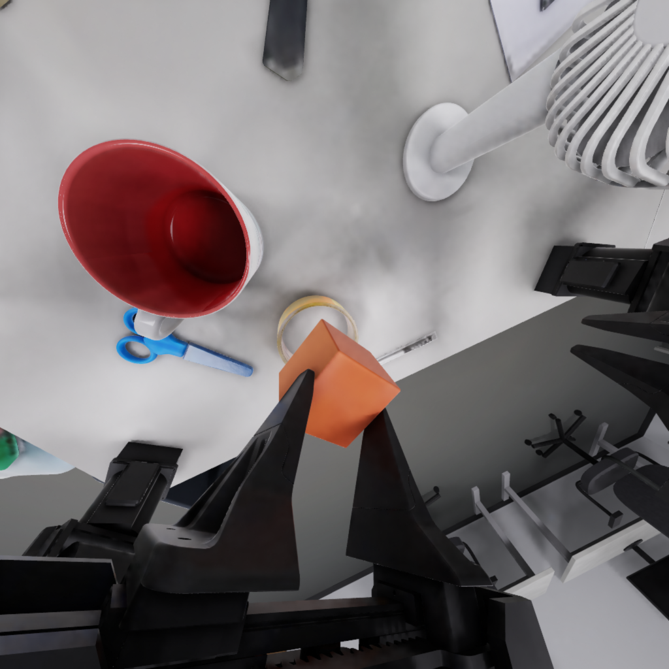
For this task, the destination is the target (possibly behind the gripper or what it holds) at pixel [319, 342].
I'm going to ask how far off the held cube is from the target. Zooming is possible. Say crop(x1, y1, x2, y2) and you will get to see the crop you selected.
crop(190, 210, 410, 430)
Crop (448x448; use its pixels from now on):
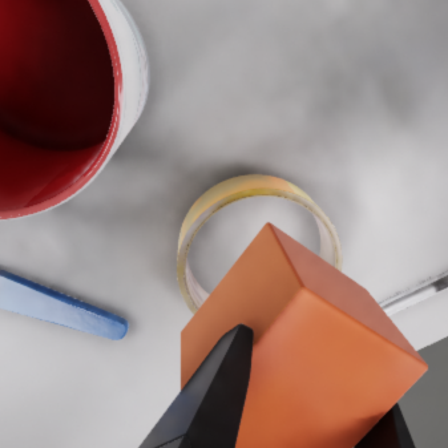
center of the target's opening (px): (263, 270)
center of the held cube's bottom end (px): (276, 310)
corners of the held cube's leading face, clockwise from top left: (267, 219), (367, 289), (284, 384), (179, 332)
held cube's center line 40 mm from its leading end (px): (304, 381)
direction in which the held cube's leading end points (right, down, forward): [-0.24, -0.40, 0.88]
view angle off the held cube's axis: 34°
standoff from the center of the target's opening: 63.7 mm
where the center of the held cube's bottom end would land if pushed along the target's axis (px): (253, 244)
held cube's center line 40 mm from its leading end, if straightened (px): (301, 382)
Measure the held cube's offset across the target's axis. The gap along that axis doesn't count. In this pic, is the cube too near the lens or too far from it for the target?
Too near
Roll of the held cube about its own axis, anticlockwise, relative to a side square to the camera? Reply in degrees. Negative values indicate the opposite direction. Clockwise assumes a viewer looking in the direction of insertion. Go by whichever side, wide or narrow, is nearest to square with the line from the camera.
34
